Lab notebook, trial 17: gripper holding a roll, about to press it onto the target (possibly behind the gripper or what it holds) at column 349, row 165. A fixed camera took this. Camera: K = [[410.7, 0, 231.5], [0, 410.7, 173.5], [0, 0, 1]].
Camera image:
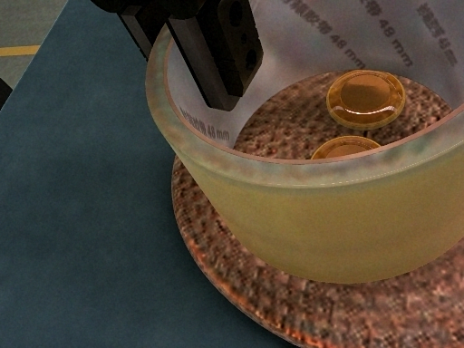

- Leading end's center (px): (339, 152)
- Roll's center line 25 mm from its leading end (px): (331, 102)
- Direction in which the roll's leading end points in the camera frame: [0.30, 0.54, 0.79]
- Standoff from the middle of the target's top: 12.4 mm
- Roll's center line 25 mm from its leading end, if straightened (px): (335, 105)
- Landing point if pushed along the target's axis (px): (340, 171)
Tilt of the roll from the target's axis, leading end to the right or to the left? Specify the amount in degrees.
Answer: Right, 3 degrees
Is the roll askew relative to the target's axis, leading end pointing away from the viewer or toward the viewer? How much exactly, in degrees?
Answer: Toward, 3 degrees
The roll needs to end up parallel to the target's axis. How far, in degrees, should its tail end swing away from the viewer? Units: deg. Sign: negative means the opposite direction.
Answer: -3
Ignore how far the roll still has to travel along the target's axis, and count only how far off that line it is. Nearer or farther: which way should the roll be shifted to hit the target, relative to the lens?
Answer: Farther
